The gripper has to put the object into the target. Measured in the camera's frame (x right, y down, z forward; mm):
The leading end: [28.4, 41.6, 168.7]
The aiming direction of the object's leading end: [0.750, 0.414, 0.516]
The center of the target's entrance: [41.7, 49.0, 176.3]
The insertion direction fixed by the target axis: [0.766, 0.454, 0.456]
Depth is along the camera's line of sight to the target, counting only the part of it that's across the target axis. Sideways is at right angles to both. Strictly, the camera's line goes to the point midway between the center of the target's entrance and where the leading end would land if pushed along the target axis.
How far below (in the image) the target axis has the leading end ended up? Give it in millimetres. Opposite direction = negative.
0.4
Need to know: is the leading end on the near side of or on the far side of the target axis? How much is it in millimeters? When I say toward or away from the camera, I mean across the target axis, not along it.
far side, 0.2 mm
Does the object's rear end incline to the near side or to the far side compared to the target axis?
near side
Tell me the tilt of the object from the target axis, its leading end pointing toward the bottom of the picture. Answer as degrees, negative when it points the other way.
-2.1
